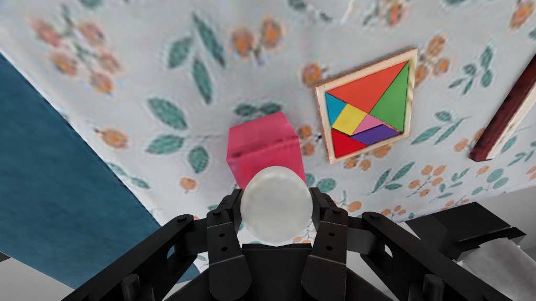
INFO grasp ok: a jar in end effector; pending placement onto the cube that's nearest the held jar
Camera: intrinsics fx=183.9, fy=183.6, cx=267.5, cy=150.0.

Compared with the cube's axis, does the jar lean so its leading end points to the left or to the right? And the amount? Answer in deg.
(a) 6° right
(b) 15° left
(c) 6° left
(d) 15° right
a
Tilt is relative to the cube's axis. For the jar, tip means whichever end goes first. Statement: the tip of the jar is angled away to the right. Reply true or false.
true
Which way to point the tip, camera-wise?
Toward the camera.
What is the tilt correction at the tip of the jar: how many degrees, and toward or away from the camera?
24° toward the camera
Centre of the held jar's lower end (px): (275,193)
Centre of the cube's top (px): (271,176)
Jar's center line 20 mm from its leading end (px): (275,203)
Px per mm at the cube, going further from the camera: 0.8
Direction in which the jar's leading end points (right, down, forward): [0.04, -0.16, 0.99]
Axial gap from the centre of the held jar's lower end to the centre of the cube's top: 23.7 mm
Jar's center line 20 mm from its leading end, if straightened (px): (280,211)
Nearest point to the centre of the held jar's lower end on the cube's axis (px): (275,193)
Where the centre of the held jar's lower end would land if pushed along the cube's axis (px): (271,177)
